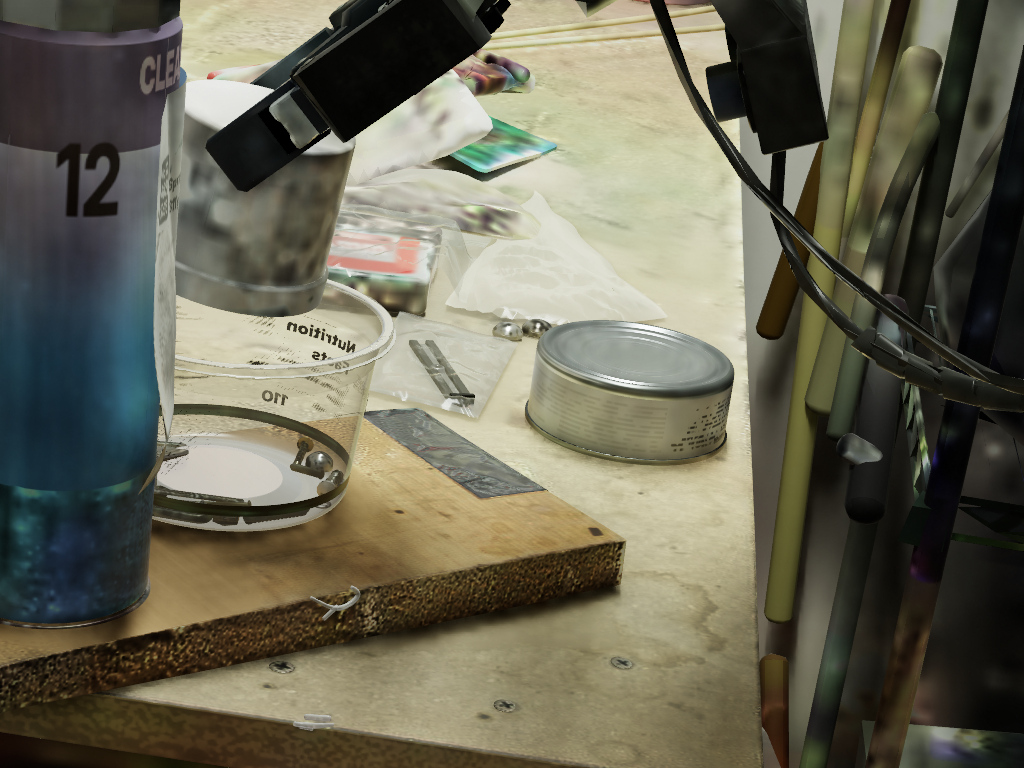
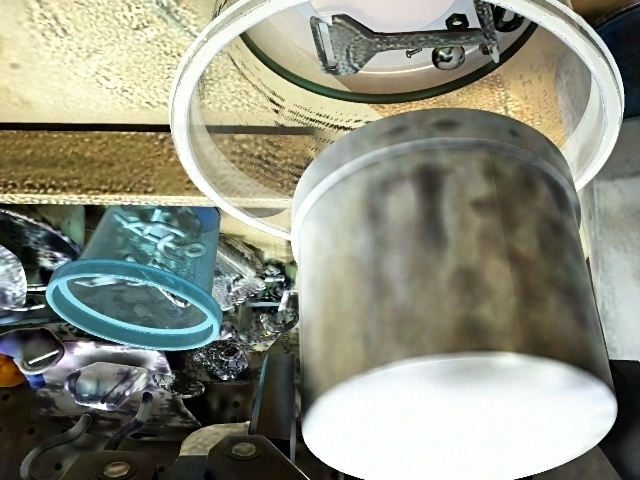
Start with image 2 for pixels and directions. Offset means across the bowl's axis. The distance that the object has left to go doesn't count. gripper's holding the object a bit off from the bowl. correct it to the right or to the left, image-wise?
to the left
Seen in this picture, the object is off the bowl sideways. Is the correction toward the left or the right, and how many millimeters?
Toward the left, 10.3 mm
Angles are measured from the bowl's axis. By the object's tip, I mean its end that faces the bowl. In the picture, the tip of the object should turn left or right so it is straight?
right
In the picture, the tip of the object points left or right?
left
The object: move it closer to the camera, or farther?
Closer
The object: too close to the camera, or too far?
Too far
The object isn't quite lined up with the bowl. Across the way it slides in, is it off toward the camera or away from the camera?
away
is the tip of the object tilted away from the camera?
yes
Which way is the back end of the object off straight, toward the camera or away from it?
Toward the camera, by 9°.
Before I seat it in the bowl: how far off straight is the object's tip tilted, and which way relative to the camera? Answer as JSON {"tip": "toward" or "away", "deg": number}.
{"tip": "away", "deg": 9}
